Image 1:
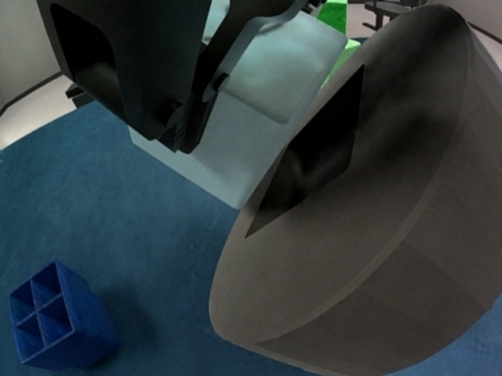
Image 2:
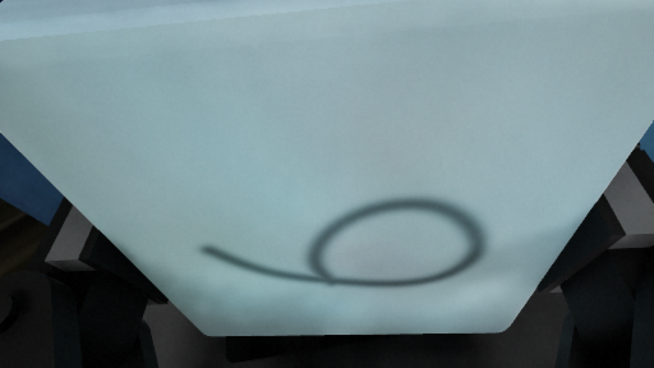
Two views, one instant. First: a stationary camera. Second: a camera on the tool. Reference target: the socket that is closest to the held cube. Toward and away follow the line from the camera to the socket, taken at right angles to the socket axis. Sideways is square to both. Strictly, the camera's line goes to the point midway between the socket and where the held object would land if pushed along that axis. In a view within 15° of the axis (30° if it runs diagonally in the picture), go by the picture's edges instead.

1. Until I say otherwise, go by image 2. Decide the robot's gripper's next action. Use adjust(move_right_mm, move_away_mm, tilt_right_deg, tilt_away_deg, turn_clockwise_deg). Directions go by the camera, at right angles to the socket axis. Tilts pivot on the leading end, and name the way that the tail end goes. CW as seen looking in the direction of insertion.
adjust(-4.3, 4.4, -7, -7, -7)

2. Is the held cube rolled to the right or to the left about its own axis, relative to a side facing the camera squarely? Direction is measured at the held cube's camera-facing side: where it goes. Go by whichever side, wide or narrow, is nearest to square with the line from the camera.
left

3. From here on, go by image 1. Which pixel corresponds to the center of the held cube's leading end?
(294, 126)

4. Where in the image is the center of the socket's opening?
(306, 150)

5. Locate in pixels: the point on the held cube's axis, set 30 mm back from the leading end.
(238, 92)

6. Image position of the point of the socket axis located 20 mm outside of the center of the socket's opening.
(269, 125)

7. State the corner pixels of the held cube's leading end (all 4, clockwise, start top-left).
(351, 37), (297, 127), (239, 212), (288, 124)

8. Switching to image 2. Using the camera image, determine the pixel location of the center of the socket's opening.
(335, 223)

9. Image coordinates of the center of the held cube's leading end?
(346, 215)

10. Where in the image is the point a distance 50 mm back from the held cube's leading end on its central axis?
(333, 54)

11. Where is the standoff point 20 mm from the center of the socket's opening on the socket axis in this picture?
(323, 190)

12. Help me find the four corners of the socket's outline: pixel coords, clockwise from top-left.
(235, 162), (414, 122), (491, 319), (224, 364)

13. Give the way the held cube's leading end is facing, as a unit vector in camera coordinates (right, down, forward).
[0.09, 0.69, 0.72]

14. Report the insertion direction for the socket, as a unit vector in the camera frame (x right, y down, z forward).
[0.19, 0.56, 0.80]

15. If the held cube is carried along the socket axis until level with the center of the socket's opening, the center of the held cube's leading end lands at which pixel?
(351, 230)

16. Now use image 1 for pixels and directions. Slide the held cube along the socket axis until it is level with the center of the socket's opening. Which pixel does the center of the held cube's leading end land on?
(313, 139)

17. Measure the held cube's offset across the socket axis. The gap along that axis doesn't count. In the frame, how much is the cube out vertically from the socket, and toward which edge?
6 mm, toward the top edge
